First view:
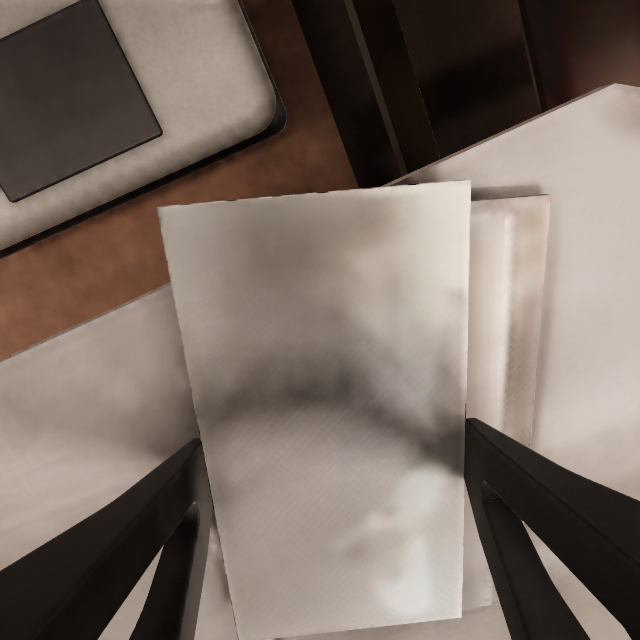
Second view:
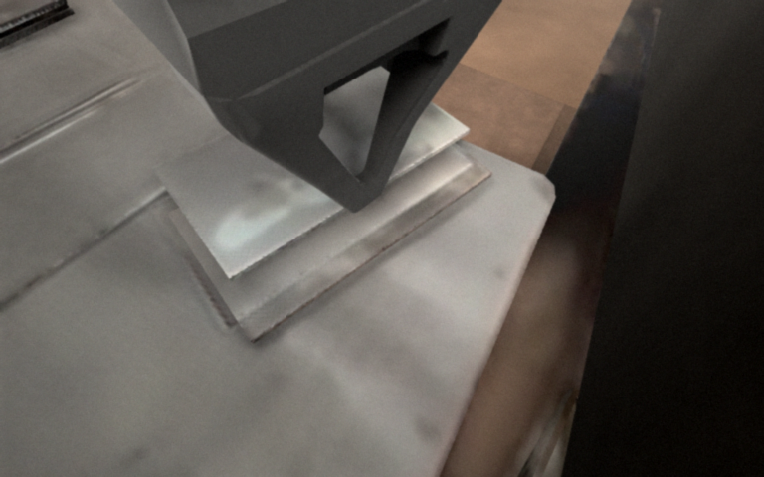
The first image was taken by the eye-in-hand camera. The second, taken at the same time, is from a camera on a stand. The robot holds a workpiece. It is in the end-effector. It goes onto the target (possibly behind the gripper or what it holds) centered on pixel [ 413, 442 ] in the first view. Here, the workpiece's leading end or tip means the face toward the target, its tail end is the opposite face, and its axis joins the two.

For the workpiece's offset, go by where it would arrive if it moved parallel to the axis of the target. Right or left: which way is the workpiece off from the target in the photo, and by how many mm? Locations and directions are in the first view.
Left, 18 mm
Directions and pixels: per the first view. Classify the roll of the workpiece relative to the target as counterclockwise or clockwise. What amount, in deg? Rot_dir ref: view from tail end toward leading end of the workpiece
Counterclockwise, 1 degree
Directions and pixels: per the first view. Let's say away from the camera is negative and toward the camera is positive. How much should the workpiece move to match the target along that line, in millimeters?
-9 mm
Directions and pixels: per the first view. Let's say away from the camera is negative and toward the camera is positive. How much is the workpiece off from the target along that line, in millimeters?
+9 mm
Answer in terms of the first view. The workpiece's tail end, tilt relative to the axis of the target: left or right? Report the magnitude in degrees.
Left, 1 degree
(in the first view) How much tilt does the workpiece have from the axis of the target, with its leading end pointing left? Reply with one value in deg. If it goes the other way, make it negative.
-1
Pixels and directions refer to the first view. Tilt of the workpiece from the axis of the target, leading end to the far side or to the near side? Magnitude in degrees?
0 degrees
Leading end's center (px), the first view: (335, 441)
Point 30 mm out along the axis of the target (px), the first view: (454, 531)
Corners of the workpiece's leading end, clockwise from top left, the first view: (159, 206), (466, 179), (458, 608), (239, 632)
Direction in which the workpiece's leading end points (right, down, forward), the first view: [-0.06, -0.32, 0.94]
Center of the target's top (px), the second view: (342, 190)
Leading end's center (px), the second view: (323, 151)
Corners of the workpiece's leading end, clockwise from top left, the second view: (154, 171), (379, 70), (468, 134), (231, 282)
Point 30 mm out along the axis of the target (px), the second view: (340, 130)
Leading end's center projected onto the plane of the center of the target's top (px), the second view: (323, 157)
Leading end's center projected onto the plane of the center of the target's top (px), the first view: (333, 434)
